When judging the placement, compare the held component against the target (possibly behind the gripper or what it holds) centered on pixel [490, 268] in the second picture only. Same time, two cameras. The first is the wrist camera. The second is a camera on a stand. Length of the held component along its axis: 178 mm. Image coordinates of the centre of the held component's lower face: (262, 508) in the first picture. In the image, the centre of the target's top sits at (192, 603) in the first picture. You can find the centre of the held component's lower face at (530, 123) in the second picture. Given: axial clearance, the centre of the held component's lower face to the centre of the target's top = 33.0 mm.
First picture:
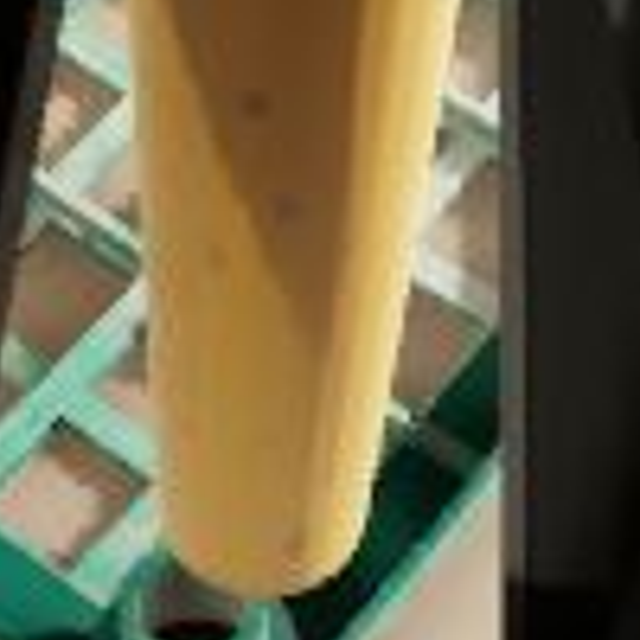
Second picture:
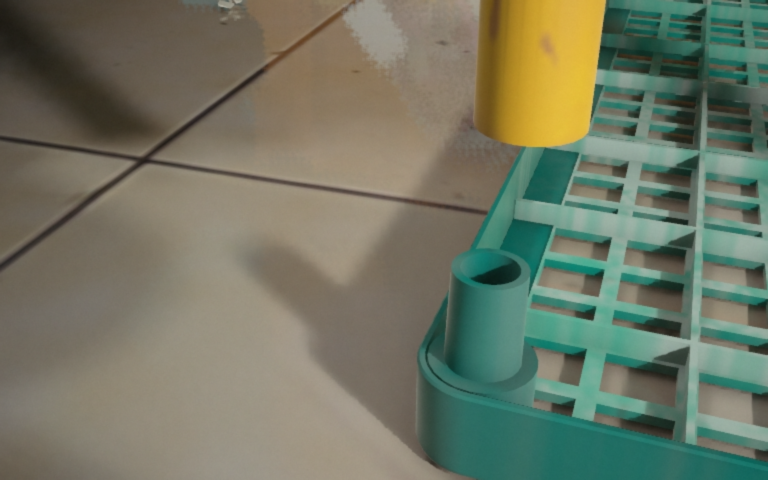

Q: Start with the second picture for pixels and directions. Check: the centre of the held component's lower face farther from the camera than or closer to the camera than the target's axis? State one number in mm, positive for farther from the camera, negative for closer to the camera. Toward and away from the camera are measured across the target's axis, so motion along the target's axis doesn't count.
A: -5.5
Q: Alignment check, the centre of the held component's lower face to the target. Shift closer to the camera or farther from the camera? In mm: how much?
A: 5.5 mm farther
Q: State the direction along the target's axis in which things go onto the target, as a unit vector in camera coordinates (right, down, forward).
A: [-0.01, 0.87, 0.50]
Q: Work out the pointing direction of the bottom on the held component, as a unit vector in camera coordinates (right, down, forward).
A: [0.00, 0.86, 0.51]
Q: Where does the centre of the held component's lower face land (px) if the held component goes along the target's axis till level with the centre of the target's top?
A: (513, 285)
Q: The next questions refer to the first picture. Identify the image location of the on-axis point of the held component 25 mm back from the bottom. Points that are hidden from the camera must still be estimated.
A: (266, 434)
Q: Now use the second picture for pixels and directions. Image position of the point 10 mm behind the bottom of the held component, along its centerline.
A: (535, 66)
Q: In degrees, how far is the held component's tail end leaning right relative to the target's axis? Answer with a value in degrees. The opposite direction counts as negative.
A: -1
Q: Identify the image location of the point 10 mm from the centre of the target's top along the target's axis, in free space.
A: (494, 223)
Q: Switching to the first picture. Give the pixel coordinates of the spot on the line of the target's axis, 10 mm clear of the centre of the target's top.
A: (191, 580)
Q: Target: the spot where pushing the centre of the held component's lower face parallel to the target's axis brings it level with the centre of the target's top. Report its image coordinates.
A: (259, 592)
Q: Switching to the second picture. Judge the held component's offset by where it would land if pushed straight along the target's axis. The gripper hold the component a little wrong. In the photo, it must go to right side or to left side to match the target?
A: Left side
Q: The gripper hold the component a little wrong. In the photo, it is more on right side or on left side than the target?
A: Right side
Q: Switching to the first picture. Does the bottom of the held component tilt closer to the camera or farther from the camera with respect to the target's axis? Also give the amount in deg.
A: 1° farther
